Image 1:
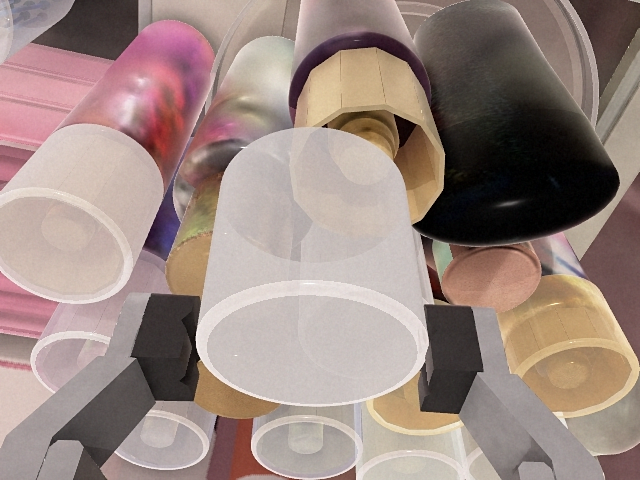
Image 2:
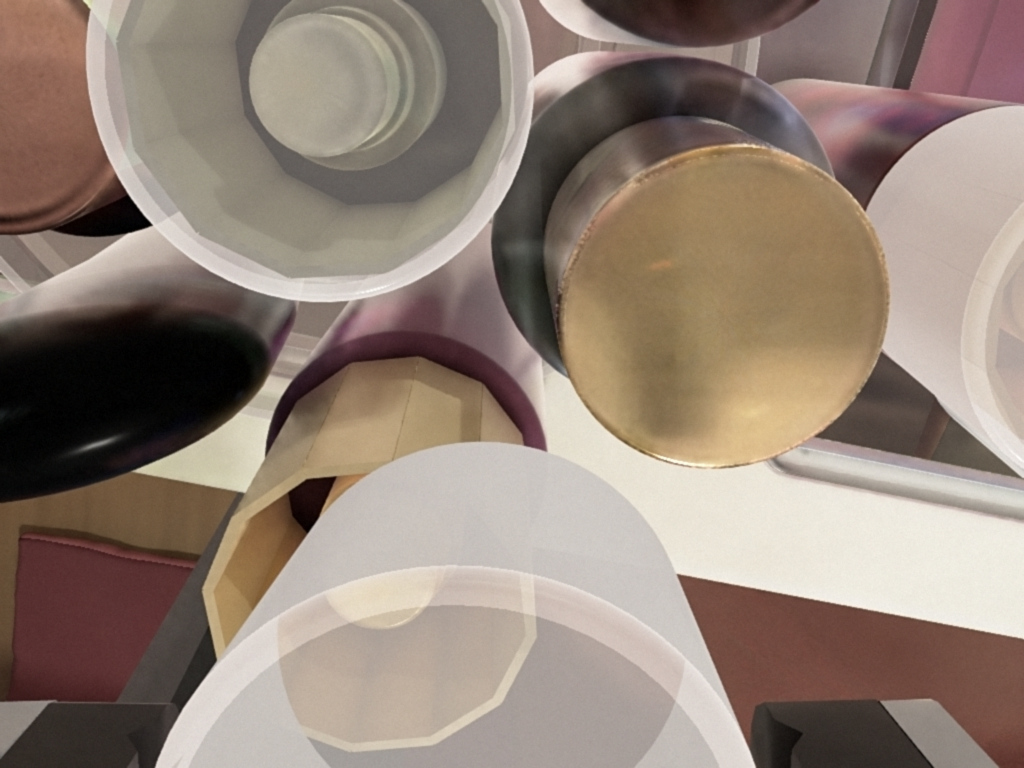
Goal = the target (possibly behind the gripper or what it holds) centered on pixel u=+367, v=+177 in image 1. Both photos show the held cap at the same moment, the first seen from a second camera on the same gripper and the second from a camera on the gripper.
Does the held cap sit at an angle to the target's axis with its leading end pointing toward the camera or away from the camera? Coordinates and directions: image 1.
Toward

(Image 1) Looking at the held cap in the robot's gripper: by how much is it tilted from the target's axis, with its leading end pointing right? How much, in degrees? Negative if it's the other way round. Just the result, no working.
0

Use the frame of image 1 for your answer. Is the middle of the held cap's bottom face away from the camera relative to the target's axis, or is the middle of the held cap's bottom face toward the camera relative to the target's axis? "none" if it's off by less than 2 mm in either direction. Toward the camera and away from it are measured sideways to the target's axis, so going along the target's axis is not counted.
none

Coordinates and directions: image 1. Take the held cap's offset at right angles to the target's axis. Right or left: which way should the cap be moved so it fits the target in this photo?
right

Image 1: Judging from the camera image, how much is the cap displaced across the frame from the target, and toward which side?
15 mm toward the left
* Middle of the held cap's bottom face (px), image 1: [313, 202]
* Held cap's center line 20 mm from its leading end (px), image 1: [311, 261]
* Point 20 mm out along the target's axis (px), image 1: [371, 219]
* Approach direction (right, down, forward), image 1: [0.02, -0.61, 0.79]
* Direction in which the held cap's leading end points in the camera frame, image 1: [0.01, -0.74, 0.67]
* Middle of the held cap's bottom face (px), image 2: [482, 641]
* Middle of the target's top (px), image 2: [370, 614]
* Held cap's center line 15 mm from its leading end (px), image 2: [477, 697]
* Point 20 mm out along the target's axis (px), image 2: [348, 710]
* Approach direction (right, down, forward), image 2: [-0.01, -0.32, 0.95]
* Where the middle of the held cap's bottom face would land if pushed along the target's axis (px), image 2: [483, 599]
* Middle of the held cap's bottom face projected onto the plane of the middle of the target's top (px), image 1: [314, 183]

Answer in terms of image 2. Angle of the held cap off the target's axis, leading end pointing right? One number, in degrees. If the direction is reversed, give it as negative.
2

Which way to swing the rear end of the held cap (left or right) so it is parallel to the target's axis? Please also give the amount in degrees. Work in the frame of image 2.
2° right
